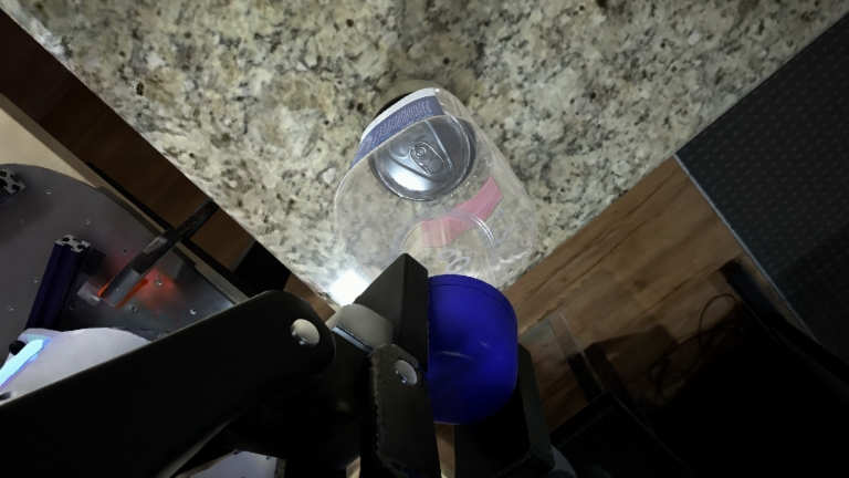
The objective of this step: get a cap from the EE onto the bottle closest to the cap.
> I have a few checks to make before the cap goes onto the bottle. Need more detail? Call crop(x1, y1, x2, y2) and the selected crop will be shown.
crop(320, 180, 560, 420)
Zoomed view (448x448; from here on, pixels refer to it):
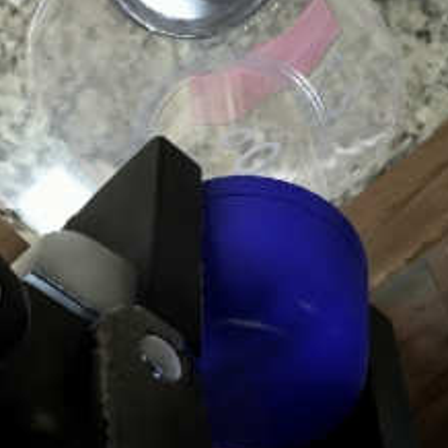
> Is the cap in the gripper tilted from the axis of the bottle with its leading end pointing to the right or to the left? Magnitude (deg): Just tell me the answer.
Right, 10 degrees
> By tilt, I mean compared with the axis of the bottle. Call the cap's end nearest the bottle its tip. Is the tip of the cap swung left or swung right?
It's swung right.
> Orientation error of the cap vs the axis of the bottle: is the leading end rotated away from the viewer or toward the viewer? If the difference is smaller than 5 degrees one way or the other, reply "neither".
Toward
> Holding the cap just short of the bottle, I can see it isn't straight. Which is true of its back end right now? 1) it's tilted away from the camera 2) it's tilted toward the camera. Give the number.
1
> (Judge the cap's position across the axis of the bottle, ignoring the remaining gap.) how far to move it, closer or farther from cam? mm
closer, 4.0 mm
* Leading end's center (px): [249, 267]
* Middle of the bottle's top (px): [239, 201]
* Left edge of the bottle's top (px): [150, 216]
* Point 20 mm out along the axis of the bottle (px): [251, 271]
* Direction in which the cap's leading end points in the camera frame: [0.11, -0.54, 0.83]
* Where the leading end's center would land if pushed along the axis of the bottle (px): [242, 227]
